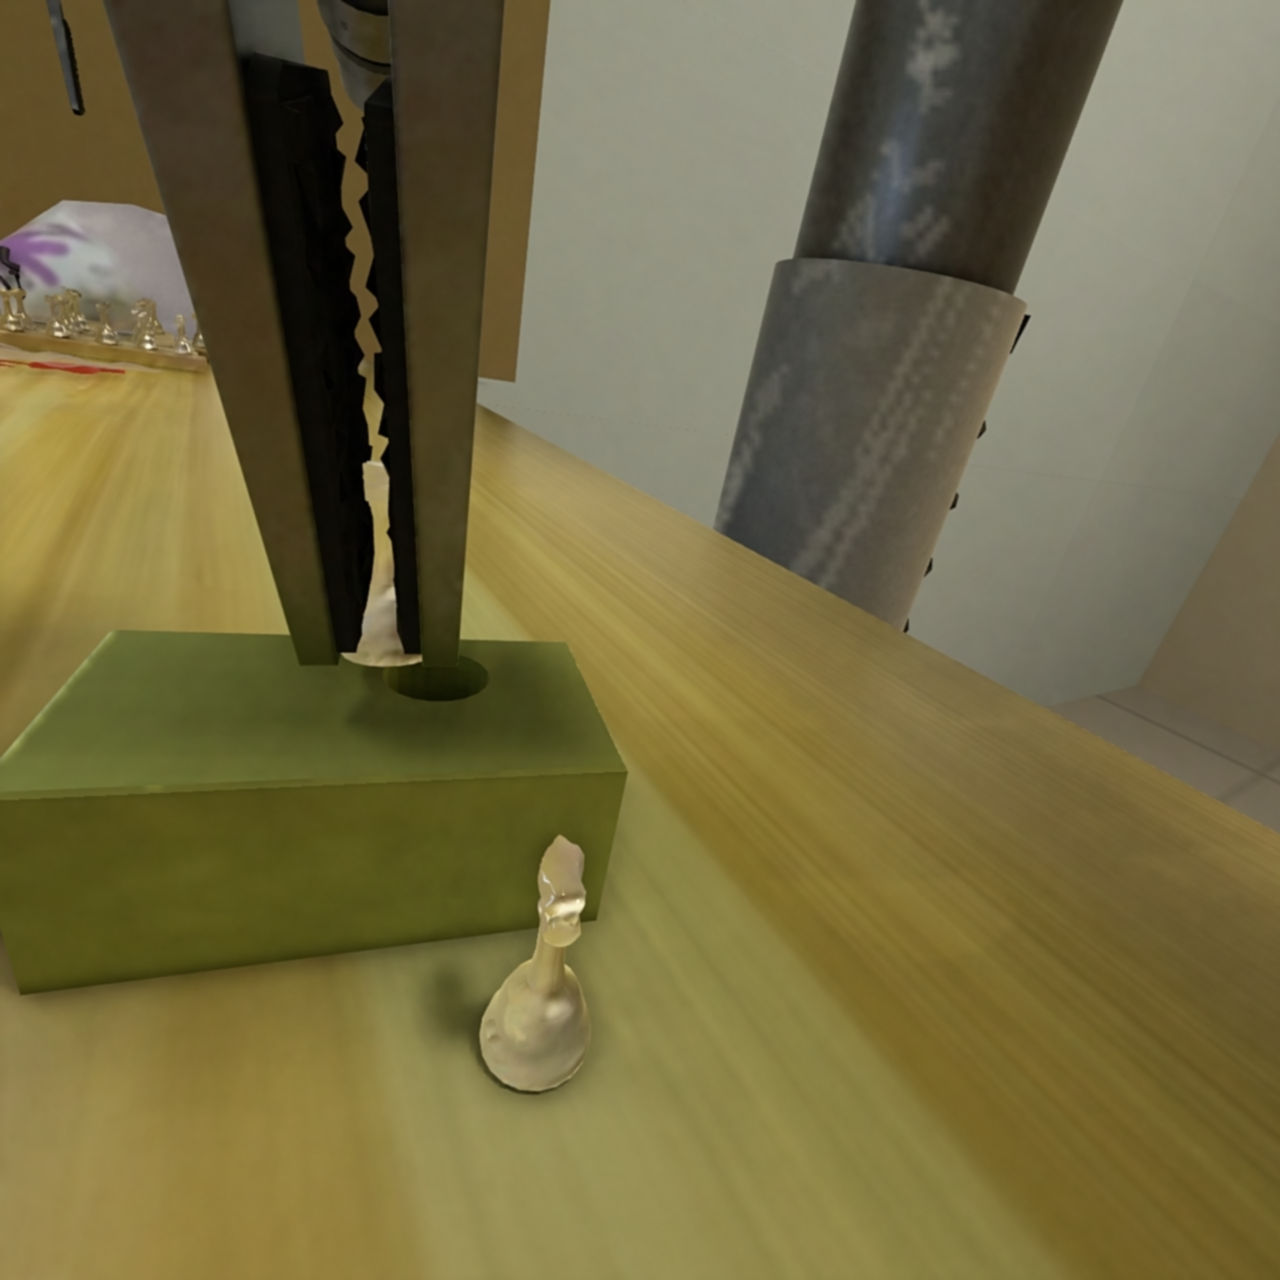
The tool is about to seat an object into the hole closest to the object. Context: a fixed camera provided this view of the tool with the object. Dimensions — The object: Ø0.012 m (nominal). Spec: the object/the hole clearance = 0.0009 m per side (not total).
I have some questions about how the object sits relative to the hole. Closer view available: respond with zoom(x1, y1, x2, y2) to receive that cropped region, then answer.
zoom(190, 440, 560, 810)
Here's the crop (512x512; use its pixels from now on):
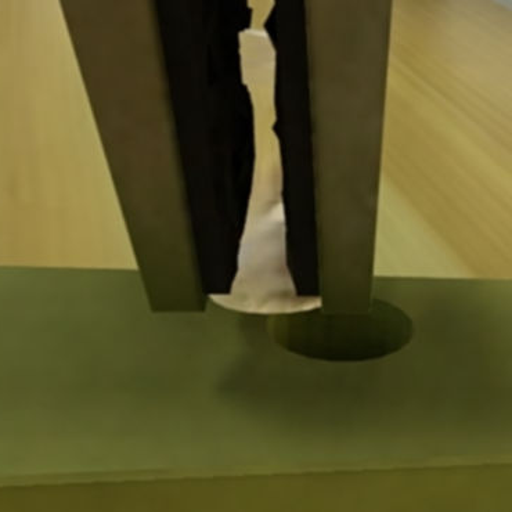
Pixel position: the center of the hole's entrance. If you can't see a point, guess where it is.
(342, 325)
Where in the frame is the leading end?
(277, 289)
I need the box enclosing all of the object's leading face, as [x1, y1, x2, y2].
[208, 268, 343, 313]
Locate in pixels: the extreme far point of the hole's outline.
(341, 292)
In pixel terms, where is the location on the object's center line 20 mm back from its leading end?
(270, 78)
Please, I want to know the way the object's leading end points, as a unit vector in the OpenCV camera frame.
[-0.09, 0.94, 0.33]
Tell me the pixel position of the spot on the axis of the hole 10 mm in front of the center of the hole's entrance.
(348, 233)
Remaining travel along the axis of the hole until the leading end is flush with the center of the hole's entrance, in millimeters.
3.5 mm
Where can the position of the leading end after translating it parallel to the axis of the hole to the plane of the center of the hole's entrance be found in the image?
(276, 321)
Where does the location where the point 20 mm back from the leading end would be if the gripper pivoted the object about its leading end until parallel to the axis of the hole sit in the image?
(283, 85)
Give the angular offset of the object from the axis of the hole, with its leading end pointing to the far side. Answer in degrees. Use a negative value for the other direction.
-6
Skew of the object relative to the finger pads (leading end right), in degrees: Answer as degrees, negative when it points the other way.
0
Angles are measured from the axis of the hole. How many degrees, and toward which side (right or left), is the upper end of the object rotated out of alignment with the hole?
3° to the left
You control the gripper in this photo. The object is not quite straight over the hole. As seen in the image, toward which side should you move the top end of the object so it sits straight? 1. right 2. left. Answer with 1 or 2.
1
